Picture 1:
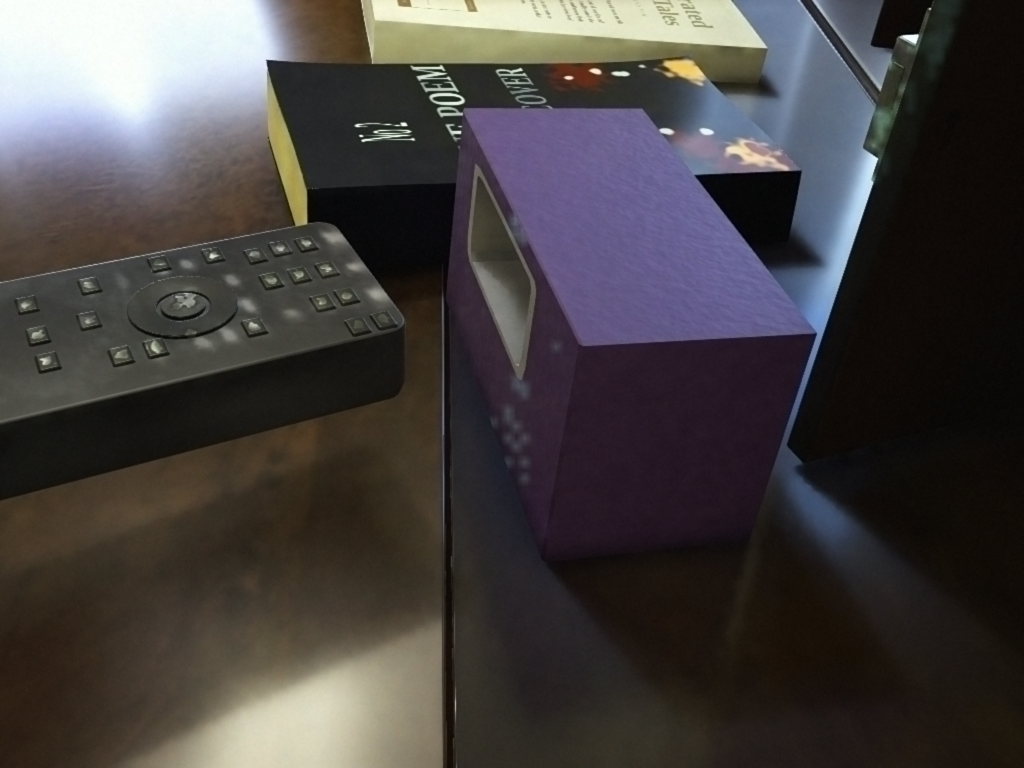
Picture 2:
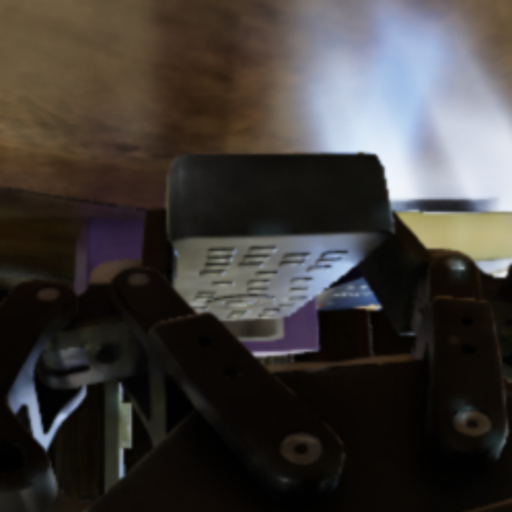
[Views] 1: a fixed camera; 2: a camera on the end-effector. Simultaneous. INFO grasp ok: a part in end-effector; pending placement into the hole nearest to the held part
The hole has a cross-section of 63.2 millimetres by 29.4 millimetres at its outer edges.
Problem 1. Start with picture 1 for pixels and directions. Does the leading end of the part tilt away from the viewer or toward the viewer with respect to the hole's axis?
Away
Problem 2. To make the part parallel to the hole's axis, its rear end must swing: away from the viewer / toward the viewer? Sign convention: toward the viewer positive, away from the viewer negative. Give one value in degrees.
-9.5
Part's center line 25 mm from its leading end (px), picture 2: [230, 286]
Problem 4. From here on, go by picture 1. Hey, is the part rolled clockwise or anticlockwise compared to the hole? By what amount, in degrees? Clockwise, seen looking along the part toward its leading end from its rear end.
Anticlockwise, 0.1°
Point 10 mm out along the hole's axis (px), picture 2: [228, 308]
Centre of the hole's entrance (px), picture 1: [497, 267]
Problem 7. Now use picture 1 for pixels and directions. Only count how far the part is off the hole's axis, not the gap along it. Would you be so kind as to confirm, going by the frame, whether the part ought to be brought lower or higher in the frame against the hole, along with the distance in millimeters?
Higher, 8.5 mm
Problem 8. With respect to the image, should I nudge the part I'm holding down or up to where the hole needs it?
up
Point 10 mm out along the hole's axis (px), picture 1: [463, 268]
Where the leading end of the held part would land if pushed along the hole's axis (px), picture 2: [198, 307]
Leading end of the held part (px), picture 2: [223, 297]
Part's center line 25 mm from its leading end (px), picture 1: [281, 323]
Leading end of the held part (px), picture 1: [370, 303]
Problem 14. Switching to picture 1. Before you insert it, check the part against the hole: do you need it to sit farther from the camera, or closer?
Farther
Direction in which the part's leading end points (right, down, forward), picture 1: [0.89, -0.24, 0.40]
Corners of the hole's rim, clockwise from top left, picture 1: [478, 170], [532, 283], [519, 373], [469, 254]
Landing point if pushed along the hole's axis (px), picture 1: [507, 297]
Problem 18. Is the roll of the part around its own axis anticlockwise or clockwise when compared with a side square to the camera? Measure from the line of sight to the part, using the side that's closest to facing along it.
Clockwise
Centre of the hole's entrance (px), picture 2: [221, 310]
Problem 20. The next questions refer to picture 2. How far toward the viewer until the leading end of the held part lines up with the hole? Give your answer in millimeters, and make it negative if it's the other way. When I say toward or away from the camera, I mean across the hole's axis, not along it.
-11.1
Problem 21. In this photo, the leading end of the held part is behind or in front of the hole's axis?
In front
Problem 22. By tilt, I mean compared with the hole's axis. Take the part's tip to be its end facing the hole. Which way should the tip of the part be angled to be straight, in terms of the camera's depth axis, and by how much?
Toward the camera, 11.5°
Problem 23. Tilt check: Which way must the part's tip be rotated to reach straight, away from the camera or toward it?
The tip must be rotated 11.5° toward the camera.
